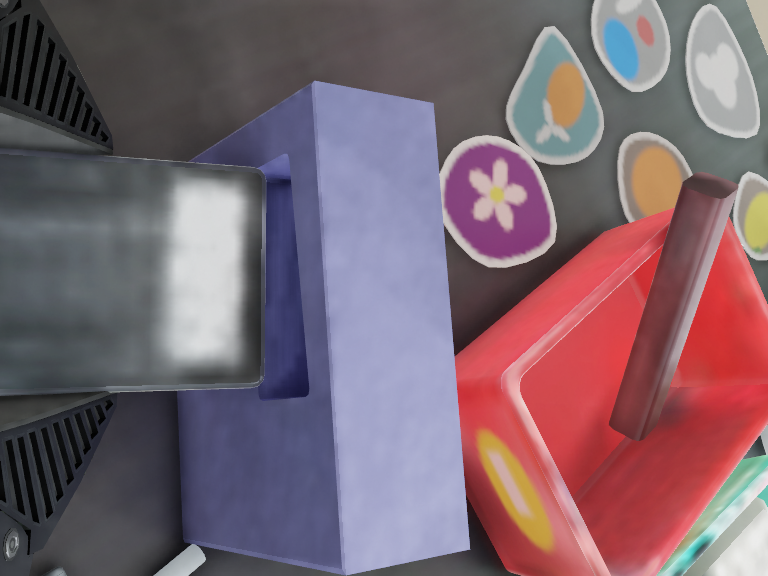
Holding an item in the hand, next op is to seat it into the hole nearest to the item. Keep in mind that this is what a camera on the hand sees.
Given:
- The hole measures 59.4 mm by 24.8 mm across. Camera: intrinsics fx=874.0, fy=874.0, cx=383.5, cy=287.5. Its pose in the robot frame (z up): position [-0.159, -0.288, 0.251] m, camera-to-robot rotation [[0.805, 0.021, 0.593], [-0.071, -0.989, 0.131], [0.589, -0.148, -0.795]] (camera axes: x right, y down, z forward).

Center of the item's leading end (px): (257, 277)
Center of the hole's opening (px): (276, 278)
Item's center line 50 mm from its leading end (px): (44, 272)
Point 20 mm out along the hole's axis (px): (201, 275)
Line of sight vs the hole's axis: 61°
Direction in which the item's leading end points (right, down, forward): [0.91, 0.02, 0.41]
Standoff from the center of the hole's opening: 2 mm
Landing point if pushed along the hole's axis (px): (264, 277)
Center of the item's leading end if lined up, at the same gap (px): (269, 277)
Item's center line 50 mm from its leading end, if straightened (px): (52, 270)
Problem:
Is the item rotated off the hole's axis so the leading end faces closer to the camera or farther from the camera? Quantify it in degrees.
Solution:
Closer, 12°
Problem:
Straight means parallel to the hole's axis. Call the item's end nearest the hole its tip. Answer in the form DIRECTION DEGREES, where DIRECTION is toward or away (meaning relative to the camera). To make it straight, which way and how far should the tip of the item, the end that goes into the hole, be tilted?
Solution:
away 12
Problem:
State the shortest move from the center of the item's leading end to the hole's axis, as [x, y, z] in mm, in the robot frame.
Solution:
[0.0, -1.1, 5.9]
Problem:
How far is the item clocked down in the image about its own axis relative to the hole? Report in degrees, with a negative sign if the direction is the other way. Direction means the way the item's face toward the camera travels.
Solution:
10
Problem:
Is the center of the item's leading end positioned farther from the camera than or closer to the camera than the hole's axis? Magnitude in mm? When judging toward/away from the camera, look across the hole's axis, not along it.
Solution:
Farther, 6 mm
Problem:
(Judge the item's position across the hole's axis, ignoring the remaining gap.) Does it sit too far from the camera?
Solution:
Yes.
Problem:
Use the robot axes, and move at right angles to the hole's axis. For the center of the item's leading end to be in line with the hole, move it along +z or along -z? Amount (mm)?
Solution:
+z, 6 mm
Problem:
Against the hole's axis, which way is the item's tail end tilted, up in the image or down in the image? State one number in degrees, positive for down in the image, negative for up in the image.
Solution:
0
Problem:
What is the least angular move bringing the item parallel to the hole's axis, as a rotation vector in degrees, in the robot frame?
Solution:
[0, 12, 2]
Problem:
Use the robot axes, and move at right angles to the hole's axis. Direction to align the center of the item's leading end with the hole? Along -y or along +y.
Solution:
-y
